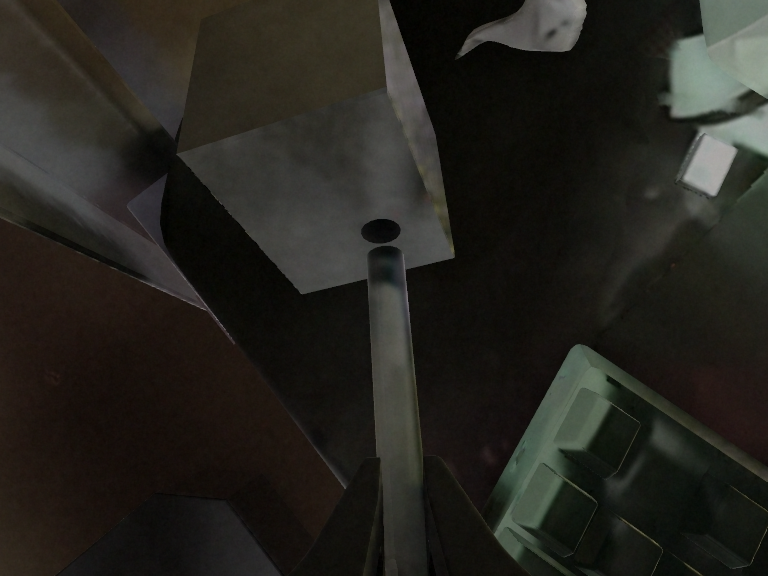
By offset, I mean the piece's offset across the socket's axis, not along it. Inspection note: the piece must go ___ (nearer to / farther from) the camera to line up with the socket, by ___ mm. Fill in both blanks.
Nearer to, 3.7 mm
